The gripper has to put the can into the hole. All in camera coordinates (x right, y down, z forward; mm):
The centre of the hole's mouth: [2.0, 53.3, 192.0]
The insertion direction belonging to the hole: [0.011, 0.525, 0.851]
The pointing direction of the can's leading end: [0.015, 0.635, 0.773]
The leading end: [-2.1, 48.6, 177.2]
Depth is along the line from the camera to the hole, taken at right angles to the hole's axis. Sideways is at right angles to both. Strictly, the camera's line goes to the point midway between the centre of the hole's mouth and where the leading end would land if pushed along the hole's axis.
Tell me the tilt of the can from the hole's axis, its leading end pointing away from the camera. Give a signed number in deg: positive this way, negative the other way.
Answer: -8

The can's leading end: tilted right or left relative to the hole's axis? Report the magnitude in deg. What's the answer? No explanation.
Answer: 0°

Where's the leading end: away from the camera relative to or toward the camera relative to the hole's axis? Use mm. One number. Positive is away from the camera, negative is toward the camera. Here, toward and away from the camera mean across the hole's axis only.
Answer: -3.7

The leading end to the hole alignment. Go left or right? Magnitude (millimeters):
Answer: Right, 4.1 mm
